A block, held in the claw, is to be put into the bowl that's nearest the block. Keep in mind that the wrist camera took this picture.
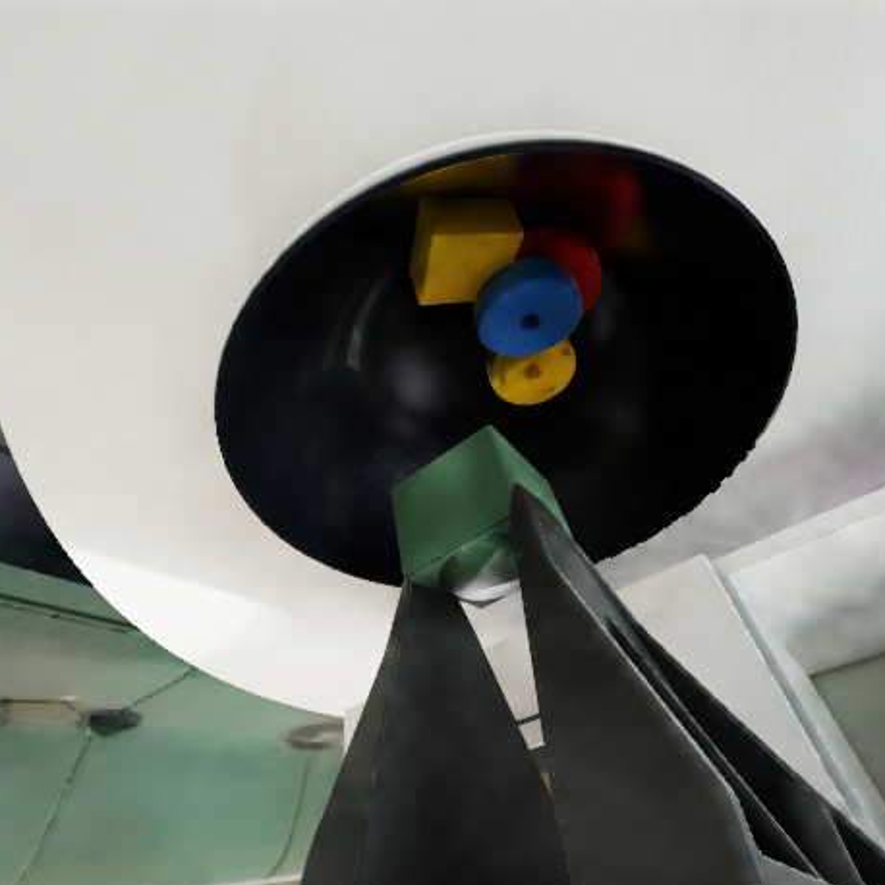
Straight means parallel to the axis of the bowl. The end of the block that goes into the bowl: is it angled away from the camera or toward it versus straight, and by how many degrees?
Toward the camera, 1.9°

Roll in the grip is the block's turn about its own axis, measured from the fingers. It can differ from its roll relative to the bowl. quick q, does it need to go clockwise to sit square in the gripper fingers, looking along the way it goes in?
no

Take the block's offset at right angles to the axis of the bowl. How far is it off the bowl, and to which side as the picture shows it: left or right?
15 mm to the left

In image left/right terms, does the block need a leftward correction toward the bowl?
No

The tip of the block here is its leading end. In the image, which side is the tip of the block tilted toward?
Left

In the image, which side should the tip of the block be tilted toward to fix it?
Right
